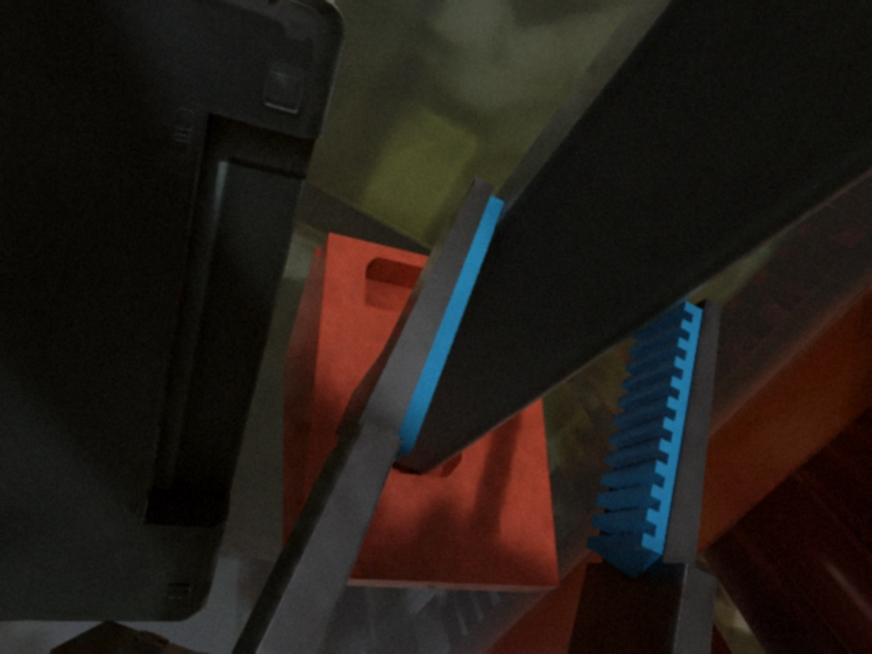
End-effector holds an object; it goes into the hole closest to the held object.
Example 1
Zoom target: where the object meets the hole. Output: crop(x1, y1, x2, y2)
crop(170, 180, 620, 630)
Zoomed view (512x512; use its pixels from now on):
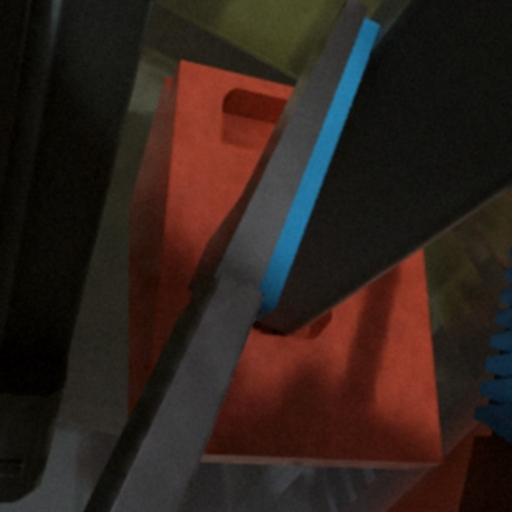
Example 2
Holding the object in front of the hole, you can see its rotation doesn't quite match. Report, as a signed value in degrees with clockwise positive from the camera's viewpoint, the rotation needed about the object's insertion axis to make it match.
-18.3 degrees
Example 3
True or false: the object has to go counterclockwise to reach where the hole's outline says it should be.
True.
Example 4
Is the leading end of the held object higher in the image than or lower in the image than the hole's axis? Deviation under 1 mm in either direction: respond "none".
Higher
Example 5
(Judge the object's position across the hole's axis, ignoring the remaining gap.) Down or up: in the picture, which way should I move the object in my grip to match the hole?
down
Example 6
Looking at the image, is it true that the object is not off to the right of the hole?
Yes
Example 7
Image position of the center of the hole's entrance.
(273, 297)
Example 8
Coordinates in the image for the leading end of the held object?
(260, 283)
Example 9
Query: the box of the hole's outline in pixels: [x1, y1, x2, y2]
[210, 256, 332, 338]
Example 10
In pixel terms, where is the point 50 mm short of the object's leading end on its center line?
(323, 222)
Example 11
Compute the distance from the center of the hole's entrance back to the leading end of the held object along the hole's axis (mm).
6.8 mm
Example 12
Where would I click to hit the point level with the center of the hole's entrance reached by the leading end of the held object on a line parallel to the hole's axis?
(252, 290)
